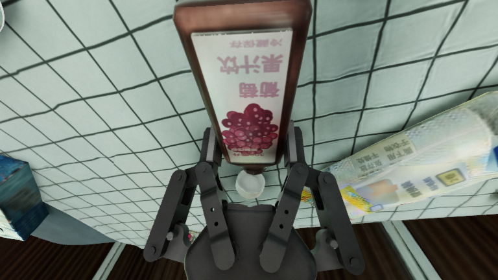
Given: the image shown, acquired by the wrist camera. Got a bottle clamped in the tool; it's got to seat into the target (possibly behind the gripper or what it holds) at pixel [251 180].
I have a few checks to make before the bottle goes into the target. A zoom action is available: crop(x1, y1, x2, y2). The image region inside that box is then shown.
crop(180, 50, 350, 220)
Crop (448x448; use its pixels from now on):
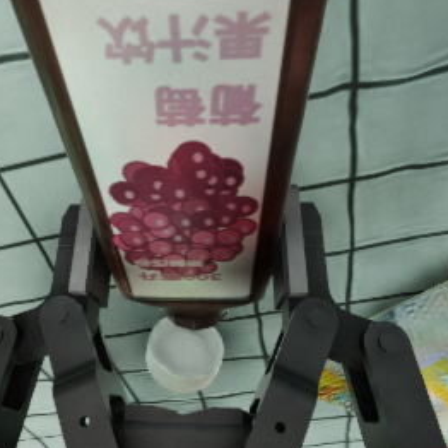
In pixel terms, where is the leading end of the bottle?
(195, 298)
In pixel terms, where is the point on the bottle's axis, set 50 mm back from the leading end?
(190, 229)
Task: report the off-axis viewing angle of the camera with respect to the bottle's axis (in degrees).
29°
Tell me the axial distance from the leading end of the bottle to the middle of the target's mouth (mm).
30 mm
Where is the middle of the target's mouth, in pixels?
(186, 343)
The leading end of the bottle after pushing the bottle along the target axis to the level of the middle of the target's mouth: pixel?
(184, 337)
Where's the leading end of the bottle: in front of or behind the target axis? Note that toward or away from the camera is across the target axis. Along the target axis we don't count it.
Behind
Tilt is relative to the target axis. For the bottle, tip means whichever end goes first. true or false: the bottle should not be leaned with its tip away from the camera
true
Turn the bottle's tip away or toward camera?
toward
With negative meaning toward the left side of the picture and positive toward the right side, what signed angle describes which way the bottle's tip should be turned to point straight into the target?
-9°
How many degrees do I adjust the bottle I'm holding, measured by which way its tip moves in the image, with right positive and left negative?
-9°
